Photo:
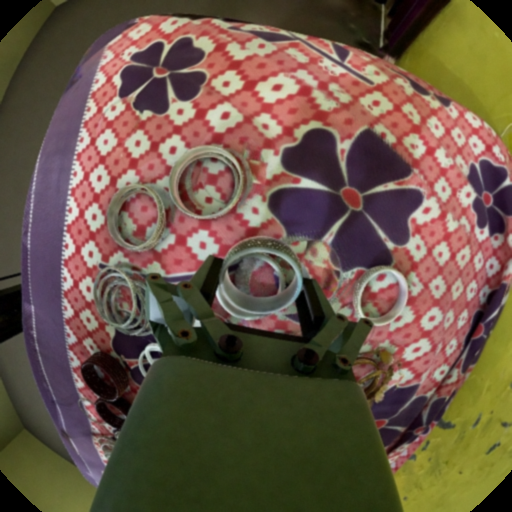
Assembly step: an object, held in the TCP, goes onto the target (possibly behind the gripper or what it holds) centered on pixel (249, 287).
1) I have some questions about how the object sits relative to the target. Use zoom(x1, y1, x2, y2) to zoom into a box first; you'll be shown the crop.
zoom(130, 140, 340, 350)
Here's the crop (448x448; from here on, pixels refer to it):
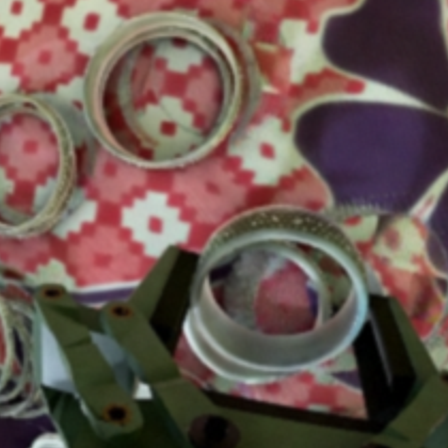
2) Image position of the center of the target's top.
[255, 315]
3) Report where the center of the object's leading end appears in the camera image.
[280, 279]
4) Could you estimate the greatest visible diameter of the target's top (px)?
151 px
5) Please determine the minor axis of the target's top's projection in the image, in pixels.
143 px
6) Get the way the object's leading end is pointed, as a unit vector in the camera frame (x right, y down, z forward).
[0.05, -0.51, 0.86]
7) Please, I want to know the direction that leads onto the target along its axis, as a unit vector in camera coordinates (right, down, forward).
[0.02, -0.13, 0.99]
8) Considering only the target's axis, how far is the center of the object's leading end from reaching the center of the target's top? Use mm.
Can't tell exactly from this far: roughly 0 to 22 mm. A closer look would help.
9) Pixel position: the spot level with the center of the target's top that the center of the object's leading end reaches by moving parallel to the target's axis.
[280, 272]
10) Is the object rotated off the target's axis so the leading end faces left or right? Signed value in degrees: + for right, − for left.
2
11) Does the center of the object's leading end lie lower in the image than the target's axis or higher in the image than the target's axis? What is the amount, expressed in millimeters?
higher, 19 mm
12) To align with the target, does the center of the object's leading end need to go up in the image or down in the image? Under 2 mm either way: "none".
down
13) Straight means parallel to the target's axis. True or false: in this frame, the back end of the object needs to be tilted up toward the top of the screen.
True
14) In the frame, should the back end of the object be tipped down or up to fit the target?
up
